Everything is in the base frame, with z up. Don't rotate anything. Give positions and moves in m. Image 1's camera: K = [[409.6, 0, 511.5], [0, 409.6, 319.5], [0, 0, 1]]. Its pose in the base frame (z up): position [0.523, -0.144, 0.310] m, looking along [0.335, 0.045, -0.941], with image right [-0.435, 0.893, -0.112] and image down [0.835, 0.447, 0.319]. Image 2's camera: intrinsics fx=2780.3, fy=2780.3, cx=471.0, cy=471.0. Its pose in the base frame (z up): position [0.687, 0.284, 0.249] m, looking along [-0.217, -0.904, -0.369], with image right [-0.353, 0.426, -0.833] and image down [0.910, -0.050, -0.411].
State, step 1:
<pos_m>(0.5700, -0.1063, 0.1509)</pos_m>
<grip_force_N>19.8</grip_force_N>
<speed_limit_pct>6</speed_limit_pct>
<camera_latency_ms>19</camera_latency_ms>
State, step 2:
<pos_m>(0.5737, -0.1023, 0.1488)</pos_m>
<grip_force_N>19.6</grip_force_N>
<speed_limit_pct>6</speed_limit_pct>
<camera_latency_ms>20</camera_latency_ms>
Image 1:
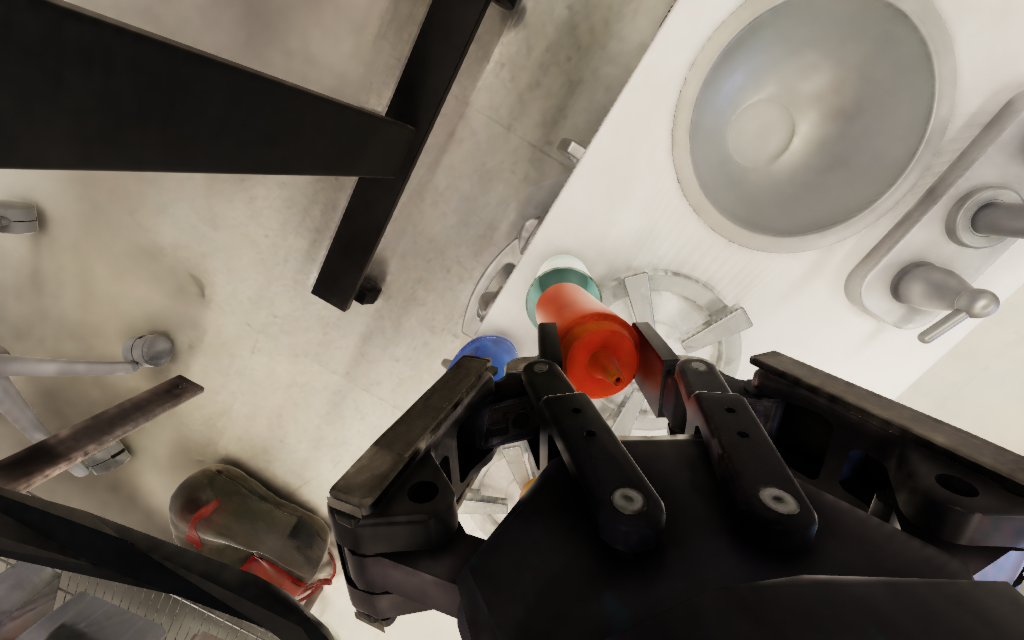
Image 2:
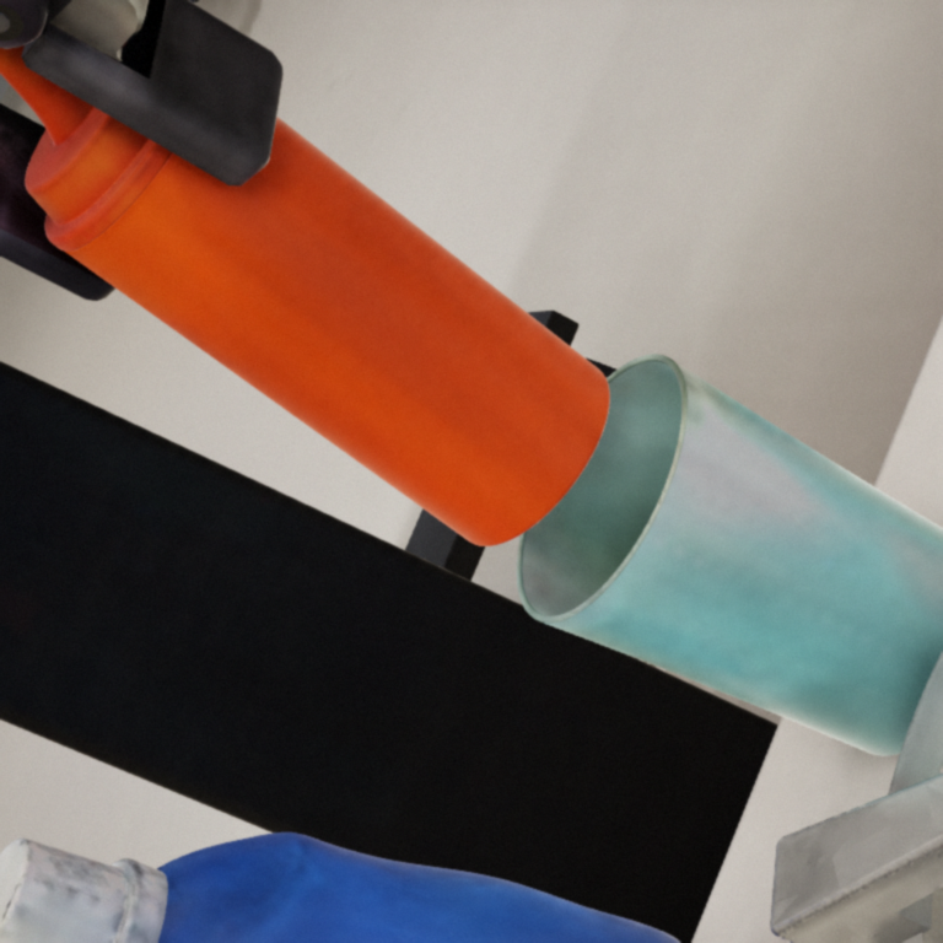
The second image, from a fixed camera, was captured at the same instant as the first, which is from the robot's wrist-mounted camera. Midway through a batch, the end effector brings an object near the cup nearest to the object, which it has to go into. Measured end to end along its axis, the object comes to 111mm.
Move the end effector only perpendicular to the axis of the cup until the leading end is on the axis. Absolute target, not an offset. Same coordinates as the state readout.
(0.5733, -0.1027, 0.1488)
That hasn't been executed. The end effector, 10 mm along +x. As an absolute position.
(0.5837, -0.1023, 0.1488)
